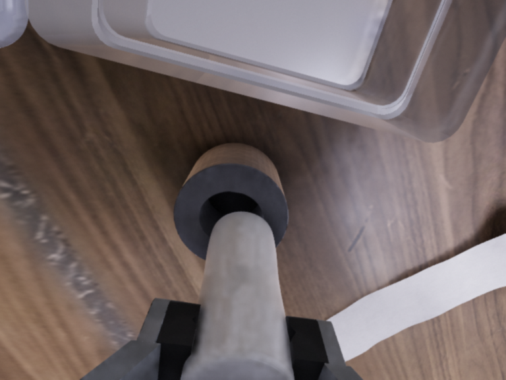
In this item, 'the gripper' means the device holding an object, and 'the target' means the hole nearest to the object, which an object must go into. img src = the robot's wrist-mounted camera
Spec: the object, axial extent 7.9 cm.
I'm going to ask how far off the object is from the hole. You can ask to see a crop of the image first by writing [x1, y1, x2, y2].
[120, 130, 370, 380]
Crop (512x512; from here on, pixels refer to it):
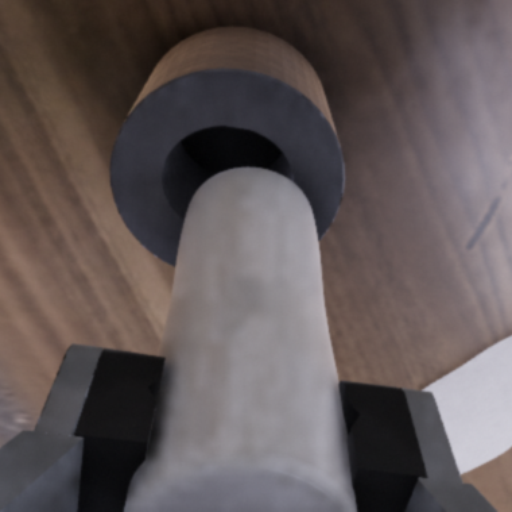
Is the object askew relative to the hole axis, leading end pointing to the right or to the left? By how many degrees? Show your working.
Leading end at (250, 216)
50 mm back along its center line: (245, 369)
If it were straight, that would be at (246, 364)
The difference has a component of 0.1 px to the right
At about 5.76 px/mm, that's 0.1 / 5.76 = 0.0 mm
Its back end leans asin(0.0 / 50) = 0° that way
Answer: 0 degrees
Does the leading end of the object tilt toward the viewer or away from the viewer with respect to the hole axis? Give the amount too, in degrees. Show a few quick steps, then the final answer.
Leading end at (250, 216)
50 mm back along its center line: (245, 369)
If it were straight, that would be at (246, 364)
The difference has a component of 5.2 px away from the viewer
At about 4.52 px/mm, that's 5.2 / 4.52 = 1.2 mm
Its back end leans asin(1.2 / 50) = 1° that way, so its leading end points toward the viewer
Answer: 1 degree toward
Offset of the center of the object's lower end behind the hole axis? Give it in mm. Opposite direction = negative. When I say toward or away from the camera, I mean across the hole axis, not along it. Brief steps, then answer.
Leading end at (250, 216), hole at (227, 182)
Gap along the axis ≈ 1.6 mm
Pushed straight in, it lands at (250, 213)
Its miss has a component of 29.2 px away from the viewer
Scale that way ≈ 3.55 px/mm
Offset = 29.2 / 3.55 = 8.2 mm
Answer: 8.2
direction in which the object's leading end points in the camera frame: [-0.02, -0.39, 0.92]
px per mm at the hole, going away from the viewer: 3.6
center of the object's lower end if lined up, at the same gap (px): (227, 185)
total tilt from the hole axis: 1 degree
